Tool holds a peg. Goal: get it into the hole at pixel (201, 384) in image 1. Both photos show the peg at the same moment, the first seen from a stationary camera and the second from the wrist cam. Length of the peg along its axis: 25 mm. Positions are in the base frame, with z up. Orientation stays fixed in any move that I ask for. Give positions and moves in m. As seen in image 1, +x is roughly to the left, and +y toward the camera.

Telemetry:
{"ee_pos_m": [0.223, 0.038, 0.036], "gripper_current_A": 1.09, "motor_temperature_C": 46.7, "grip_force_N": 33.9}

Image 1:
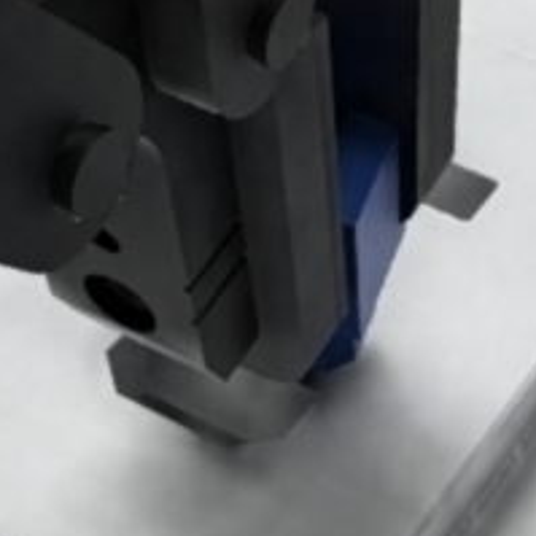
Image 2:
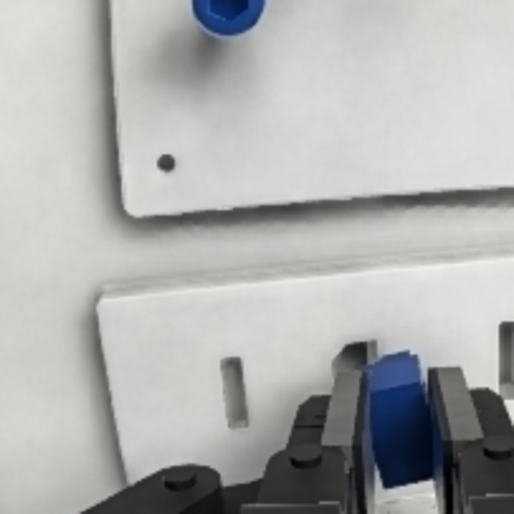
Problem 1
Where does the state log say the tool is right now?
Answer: [0.223, 0.038, 0.036]
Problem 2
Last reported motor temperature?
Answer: 46.7 C
